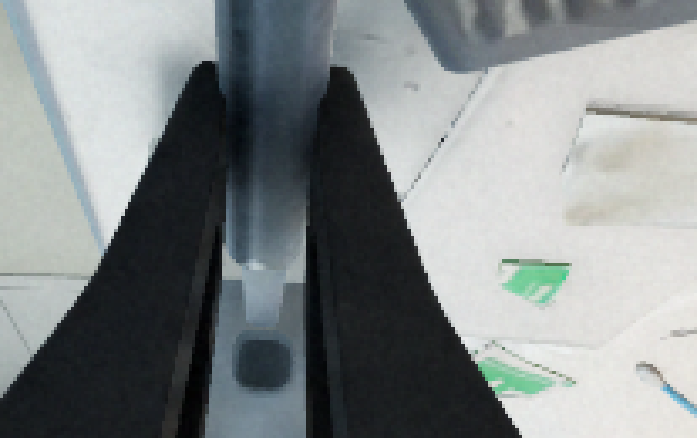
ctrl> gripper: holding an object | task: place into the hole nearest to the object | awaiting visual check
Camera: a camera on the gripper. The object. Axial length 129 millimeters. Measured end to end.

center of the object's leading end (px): [262, 312]
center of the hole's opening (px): [262, 359]
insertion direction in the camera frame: [0.04, 0.32, 0.95]
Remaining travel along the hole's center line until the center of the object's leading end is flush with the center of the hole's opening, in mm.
Can't tell exactly from nearly end-on: roughly 8 to 28 mm. A look from the side would help.
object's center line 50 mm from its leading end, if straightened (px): [257, 244]
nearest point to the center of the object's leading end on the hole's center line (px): [261, 350]
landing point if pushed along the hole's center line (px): [263, 323]
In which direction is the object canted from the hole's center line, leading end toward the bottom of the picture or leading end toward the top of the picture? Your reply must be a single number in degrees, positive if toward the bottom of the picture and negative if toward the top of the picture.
10
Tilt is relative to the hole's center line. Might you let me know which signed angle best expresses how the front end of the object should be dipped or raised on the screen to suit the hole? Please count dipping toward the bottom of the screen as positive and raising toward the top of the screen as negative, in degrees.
-10°
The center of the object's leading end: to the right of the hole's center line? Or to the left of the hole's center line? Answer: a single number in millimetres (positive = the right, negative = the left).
0.3
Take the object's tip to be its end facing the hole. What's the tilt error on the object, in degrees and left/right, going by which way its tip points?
2° left
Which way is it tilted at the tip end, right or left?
left
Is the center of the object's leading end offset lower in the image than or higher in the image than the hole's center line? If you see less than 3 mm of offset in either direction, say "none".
higher
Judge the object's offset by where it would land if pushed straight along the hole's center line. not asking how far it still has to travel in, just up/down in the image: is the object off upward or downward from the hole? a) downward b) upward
b
